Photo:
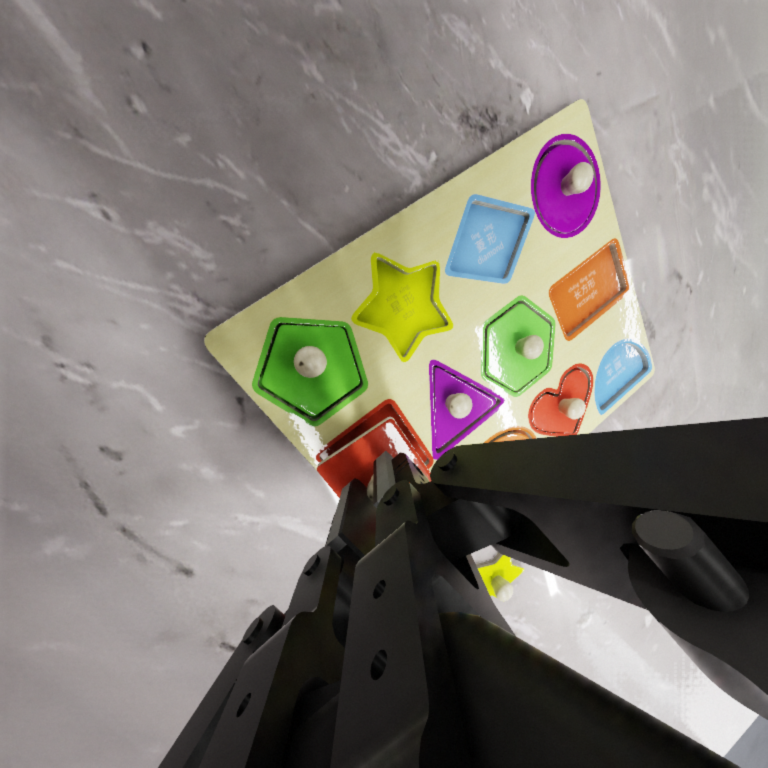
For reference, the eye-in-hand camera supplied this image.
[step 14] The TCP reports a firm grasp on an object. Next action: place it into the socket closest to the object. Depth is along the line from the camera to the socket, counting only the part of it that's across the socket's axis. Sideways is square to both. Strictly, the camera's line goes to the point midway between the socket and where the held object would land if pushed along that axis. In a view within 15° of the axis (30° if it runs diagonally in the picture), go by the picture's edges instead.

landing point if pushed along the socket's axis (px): [372, 462]
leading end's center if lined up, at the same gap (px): [384, 469]

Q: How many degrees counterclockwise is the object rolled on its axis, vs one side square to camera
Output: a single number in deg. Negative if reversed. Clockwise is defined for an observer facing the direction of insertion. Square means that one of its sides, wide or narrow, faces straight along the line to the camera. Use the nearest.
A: 25
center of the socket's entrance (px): [378, 459]
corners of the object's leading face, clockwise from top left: [315, 464], [390, 414], [436, 480], [366, 526]
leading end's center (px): [378, 472]
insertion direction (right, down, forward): [-0.29, -0.17, 0.94]

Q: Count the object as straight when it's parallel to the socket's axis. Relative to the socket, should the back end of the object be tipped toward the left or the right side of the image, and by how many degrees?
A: Toward the right side, 10 degrees

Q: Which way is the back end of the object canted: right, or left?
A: It's canted left.
